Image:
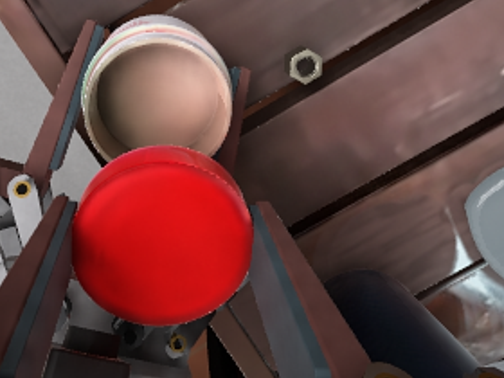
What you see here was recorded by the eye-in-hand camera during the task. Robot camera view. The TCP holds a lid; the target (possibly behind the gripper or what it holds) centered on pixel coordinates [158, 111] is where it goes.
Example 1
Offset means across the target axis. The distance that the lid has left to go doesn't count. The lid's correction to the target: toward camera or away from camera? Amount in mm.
Toward camera, 34.8 mm.
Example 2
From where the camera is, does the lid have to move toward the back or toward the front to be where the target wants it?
front
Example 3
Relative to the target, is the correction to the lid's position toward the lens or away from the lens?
Toward the lens
